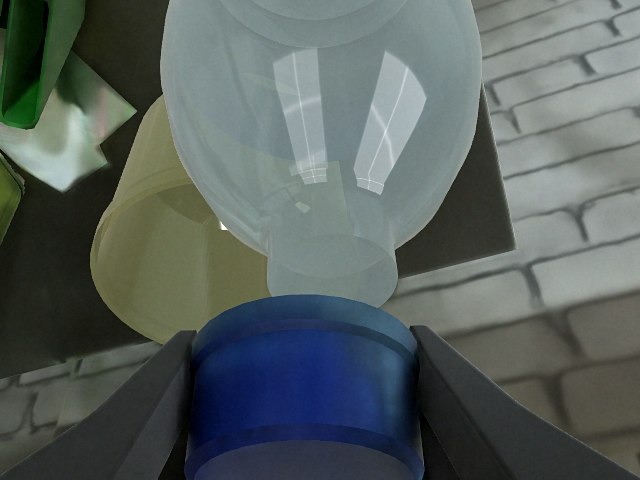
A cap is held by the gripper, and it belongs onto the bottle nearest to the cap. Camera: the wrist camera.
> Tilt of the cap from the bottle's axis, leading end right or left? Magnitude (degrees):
Right, 1°
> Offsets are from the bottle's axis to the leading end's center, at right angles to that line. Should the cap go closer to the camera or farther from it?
Farther
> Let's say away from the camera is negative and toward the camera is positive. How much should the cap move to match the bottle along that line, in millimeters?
-13 mm
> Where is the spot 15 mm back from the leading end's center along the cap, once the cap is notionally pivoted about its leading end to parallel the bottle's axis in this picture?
[306, 447]
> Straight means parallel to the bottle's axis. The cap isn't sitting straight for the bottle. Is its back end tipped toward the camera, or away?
Away
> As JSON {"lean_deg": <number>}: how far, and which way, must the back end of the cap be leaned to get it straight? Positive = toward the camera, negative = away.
{"lean_deg": 5}
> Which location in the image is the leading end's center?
[305, 359]
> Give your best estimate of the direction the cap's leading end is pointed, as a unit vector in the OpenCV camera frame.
[-0.01, -0.77, 0.64]
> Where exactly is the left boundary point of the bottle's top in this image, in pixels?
[266, 283]
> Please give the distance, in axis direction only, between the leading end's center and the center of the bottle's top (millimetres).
28 mm
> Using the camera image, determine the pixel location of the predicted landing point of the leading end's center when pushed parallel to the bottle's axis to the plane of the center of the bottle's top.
[303, 235]
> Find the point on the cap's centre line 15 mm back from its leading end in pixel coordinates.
[304, 451]
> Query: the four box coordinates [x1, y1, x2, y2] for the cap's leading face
[192, 294, 417, 410]
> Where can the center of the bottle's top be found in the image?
[332, 280]
